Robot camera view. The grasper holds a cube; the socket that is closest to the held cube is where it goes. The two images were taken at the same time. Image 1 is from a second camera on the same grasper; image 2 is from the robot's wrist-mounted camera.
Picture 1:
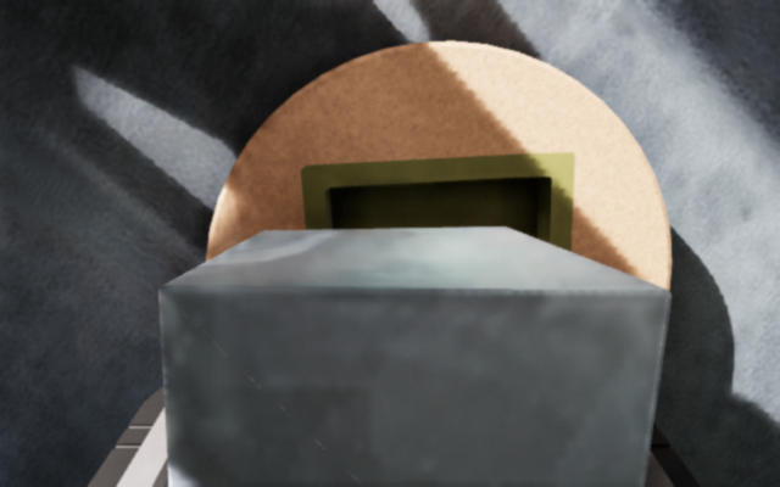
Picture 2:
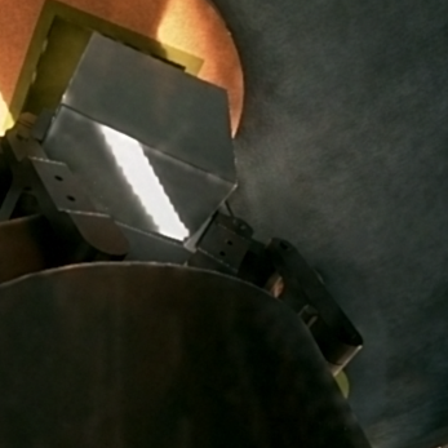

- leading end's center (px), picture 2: (132, 119)
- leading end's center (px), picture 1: (386, 344)
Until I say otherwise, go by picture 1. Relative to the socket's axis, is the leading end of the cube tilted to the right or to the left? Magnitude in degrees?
0°
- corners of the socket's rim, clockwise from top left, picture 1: (324, 187), (551, 175), (545, 384), (341, 396)
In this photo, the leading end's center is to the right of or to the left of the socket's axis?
left
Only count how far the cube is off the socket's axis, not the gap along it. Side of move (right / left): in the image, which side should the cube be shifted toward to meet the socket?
Right
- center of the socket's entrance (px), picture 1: (441, 291)
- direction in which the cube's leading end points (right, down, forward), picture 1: [-0.02, -0.18, 0.98]
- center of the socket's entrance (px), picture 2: (95, 99)
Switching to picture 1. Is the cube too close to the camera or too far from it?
Too far
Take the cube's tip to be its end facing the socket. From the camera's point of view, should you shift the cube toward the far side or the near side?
The near side
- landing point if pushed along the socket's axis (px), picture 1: (385, 317)
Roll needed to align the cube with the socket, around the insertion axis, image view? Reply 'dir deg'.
ccw 2
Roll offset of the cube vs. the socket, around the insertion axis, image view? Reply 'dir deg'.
cw 2
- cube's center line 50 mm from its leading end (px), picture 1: (389, 457)
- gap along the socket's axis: 21.1 mm
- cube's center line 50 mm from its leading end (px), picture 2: (122, 182)
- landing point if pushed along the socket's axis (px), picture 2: (135, 100)
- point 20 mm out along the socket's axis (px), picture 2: (89, 117)
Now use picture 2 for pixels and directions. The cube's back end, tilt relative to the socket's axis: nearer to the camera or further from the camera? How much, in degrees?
further, 1°
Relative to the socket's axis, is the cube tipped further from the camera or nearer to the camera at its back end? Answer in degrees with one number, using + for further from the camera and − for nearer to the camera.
1
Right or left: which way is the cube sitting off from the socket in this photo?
right
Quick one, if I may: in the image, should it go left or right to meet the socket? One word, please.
left
